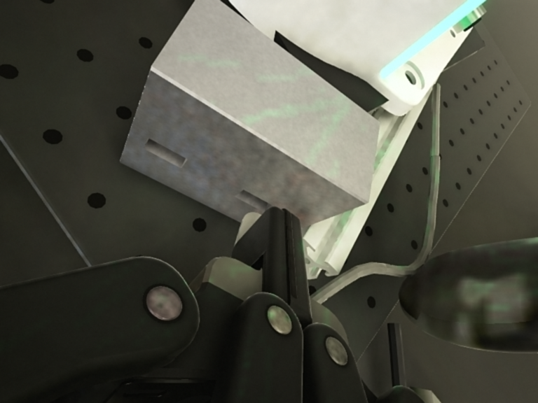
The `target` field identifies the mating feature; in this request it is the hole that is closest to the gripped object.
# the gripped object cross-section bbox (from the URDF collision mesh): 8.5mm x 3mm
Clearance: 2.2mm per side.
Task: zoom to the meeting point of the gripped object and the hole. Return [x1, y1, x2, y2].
[210, 140, 310, 240]
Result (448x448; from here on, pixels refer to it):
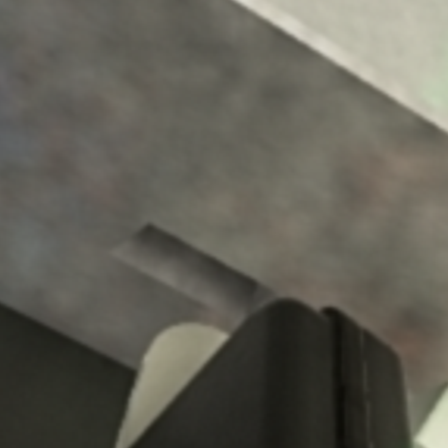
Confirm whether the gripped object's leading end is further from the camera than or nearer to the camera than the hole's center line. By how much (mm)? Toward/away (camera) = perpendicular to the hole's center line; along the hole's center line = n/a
0 mm
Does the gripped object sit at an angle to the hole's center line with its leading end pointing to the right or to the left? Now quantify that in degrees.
2° left
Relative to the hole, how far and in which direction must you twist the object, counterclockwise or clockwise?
Twist it 15° clockwise.
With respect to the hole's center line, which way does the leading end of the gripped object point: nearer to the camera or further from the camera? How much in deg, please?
9° further
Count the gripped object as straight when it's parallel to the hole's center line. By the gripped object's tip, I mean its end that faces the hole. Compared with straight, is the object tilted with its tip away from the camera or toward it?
It's tilted with its tip away from the camera.
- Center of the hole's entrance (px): (199, 276)
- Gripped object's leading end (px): (208, 337)
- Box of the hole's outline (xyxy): [108, 222, 291, 325]
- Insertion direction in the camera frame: [0.26, -0.84, 0.47]
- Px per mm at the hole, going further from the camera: 5.8
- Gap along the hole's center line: 5 mm
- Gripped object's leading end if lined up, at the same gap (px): (181, 329)
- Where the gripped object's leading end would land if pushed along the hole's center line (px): (225, 285)
